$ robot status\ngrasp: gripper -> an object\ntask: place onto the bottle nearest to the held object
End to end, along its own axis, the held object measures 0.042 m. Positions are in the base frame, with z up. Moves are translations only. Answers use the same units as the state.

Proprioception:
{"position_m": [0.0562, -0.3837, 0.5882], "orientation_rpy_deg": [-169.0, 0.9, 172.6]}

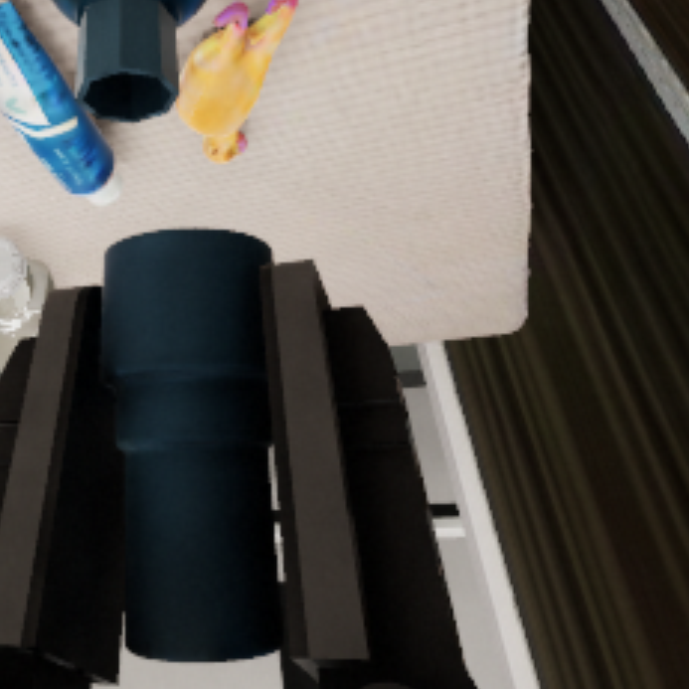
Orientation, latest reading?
[-169.0, 0.9, 172.6]
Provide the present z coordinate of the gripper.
0.5882
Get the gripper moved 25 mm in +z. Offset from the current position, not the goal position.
[0.0000, 0.0000, 0.0250]
